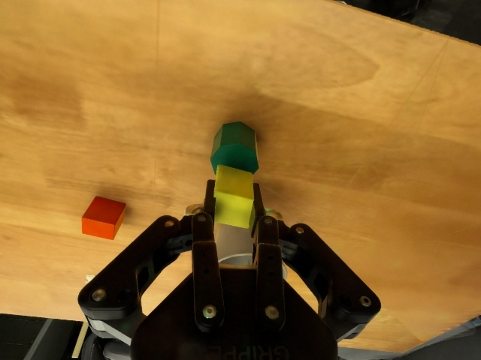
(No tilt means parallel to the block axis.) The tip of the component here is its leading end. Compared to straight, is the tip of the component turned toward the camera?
No
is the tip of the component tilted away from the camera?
yes
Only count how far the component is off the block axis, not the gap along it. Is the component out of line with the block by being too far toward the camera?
No
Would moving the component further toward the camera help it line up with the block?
Yes
